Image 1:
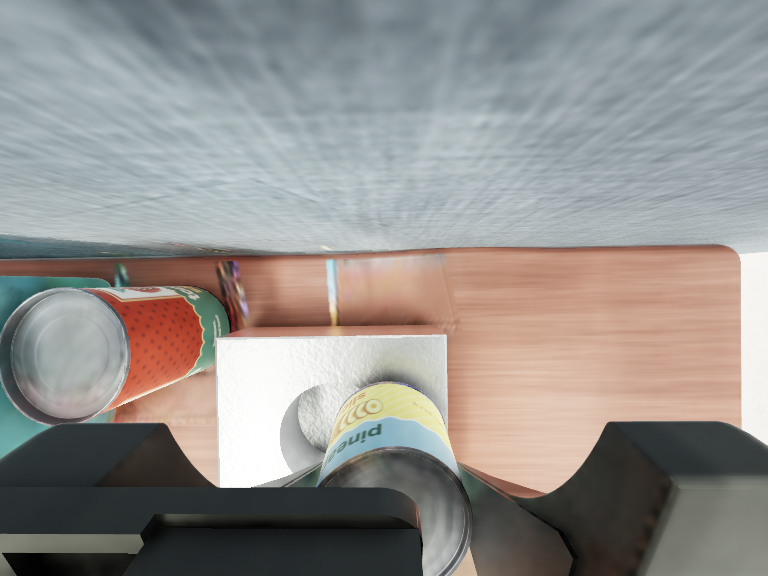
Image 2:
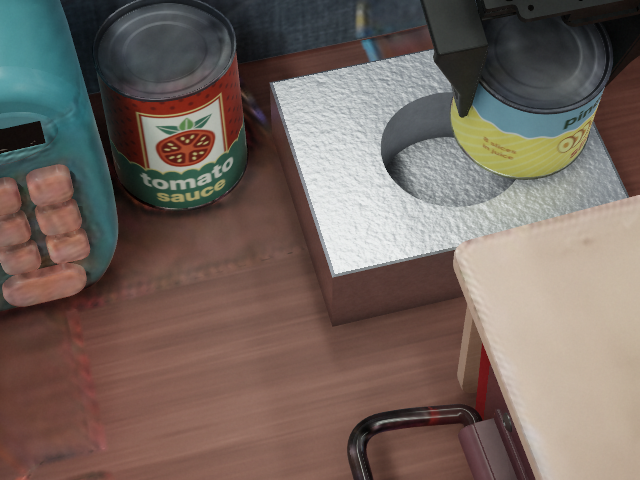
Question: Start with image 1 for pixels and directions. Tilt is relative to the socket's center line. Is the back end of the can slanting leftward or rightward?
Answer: It slants rightward.
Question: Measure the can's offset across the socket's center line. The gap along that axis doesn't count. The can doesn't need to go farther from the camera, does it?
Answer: Yes, it does.
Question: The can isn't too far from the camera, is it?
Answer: No, it isn't.
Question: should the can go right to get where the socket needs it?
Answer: no
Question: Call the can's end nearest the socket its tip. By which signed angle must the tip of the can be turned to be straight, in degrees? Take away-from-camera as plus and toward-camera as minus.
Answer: +7°
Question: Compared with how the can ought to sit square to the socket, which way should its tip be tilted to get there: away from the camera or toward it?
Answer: Away from the camera
